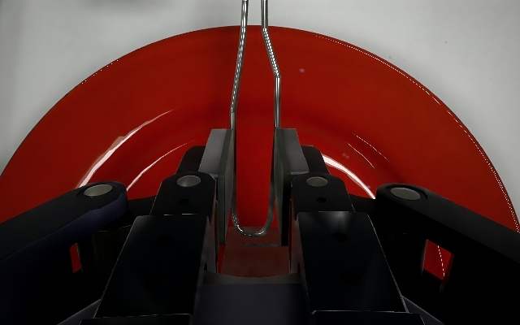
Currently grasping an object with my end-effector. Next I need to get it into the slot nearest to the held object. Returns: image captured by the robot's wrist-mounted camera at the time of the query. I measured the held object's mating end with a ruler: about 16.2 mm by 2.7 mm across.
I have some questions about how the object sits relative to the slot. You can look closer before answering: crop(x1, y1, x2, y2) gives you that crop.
crop(80, 20, 340, 280)
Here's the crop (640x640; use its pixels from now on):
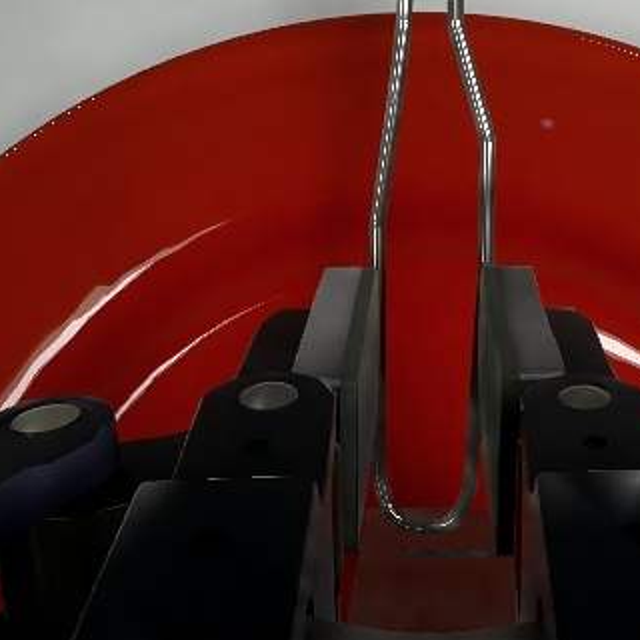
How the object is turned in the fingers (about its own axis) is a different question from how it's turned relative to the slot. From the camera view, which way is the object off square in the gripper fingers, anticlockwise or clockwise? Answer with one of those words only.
clockwise
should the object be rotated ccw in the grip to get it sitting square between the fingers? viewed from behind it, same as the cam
yes
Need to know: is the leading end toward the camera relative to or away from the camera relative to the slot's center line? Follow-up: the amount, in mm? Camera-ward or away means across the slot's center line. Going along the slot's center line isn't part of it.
8 mm toward
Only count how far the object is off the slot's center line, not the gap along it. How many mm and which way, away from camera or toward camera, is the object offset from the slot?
8 mm toward the camera.
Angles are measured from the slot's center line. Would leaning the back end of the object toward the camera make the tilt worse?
Yes
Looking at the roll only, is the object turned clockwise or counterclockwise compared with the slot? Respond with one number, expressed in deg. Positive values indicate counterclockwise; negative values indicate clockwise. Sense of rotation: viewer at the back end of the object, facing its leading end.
-16
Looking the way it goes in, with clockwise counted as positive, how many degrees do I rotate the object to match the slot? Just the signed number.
-16
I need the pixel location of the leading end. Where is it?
[421, 532]
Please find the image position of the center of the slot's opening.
[458, 553]
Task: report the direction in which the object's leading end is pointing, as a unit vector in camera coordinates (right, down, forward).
[-0.03, 0.96, 0.26]
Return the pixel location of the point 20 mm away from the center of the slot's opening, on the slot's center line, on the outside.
[462, 424]
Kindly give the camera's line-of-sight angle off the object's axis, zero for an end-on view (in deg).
64
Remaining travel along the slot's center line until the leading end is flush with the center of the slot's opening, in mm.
5 mm
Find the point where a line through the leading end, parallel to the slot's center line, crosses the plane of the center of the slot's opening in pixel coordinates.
[420, 567]
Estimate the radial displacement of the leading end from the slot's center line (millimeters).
10
